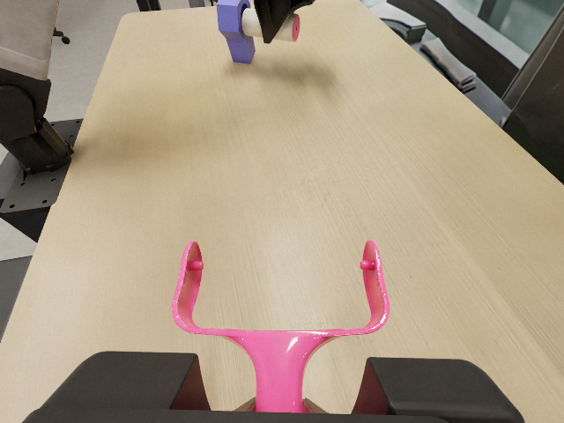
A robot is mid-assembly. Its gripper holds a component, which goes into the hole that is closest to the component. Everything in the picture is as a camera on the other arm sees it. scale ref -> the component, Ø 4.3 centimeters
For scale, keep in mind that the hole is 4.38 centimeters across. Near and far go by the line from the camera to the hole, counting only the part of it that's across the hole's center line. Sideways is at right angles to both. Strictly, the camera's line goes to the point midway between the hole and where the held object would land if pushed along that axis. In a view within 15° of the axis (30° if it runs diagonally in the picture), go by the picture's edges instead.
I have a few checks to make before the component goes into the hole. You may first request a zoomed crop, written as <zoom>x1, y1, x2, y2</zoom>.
<zoom>220, 0, 320, 100</zoom>
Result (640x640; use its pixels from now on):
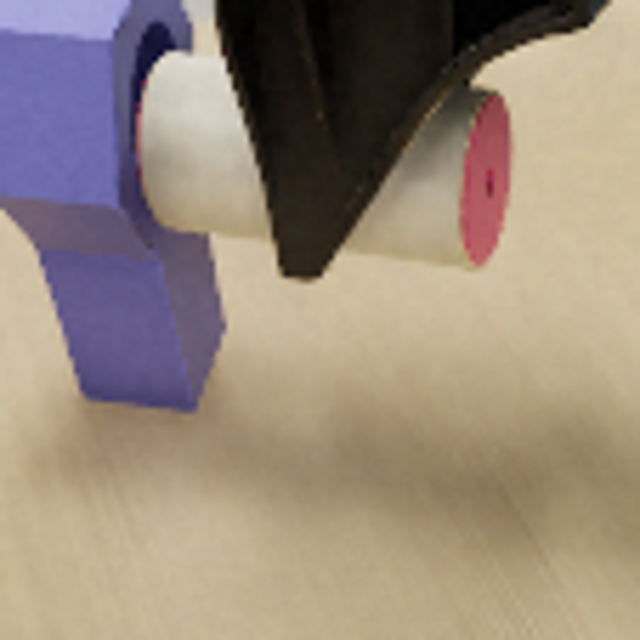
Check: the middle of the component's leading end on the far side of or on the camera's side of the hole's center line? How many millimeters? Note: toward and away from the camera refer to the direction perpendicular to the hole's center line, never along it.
Unclear from this view: somewhere between 9.0 mm to the camera's side and 10.0 mm to the far side. A closer look or another angle would help.
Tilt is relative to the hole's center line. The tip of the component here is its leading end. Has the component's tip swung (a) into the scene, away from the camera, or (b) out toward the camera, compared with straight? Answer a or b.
a
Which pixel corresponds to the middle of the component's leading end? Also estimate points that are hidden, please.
x=168, y=142
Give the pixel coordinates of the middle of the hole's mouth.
x=158, y=113
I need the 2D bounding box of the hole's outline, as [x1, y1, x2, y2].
[131, 20, 183, 202]
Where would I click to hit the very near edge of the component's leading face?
x=134, y=139
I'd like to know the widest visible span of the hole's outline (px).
182 px
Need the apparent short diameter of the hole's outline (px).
53 px
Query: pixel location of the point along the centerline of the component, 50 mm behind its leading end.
x=324, y=161
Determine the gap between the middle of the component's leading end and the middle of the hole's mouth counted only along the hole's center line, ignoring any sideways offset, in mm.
2.6 mm
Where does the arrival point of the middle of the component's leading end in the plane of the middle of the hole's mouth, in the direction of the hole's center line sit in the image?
x=159, y=141
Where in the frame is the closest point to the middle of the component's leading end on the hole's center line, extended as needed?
x=166, y=114
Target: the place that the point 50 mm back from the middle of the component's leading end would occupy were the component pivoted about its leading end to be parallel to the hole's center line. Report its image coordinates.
x=330, y=158
